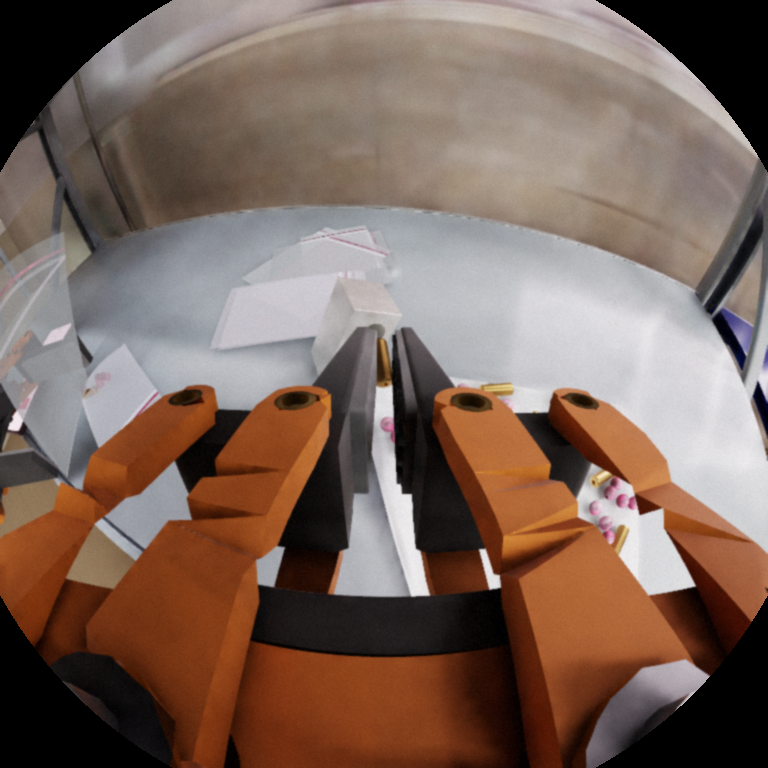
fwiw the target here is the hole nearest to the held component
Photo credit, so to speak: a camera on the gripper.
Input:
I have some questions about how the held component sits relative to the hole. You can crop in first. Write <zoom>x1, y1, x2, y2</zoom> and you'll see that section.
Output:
<zoom>290, 250, 430, 390</zoom>
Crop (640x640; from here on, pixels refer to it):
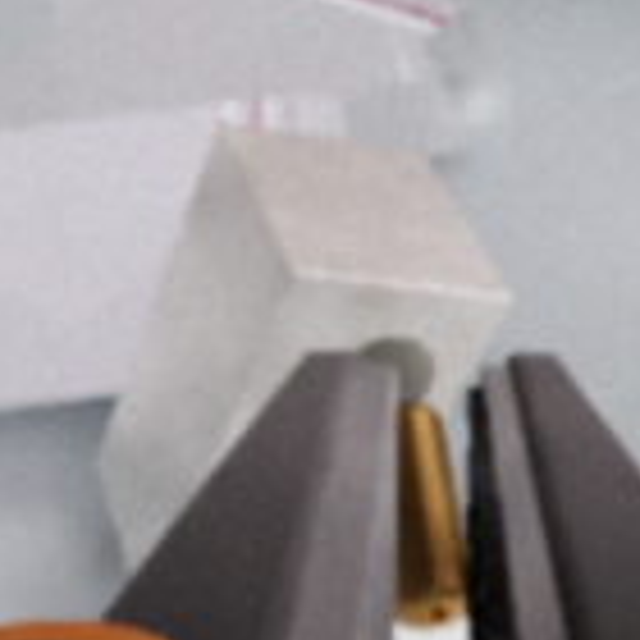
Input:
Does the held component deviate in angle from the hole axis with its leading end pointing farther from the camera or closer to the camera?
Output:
closer
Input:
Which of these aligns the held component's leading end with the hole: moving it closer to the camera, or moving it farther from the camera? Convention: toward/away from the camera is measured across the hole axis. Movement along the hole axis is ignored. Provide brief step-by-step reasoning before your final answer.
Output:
Leading end at (401, 421), hole at (376, 384)
Gap along the axis ≈ 17.0 mm
Pushed straight in, it lands at (341, 301)
Its miss has a component of 89.6 px closer to the camera
Scale that way ≈ 6.8 px/mm
Offset = 89.6 / 6.8 = 13.2 mm
=> farther
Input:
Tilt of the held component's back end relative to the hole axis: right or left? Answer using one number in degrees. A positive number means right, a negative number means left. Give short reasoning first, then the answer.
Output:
Leading end at (401, 421)
10 mm back along its center line: (417, 517)
If it were straight, that would be at (441, 501)
The difference has a component of 27.9 px left
At about 11.72 px/mm, that's 27.9 / 11.72 = 2.4 mm
Its back end leans asin(2.4 / 10) = 14° that way, so its leading end points right
=> -14
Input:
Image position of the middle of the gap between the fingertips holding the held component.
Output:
(431, 490)
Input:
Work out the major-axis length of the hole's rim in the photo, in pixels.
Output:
124 px
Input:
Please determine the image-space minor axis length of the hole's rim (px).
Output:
82 px
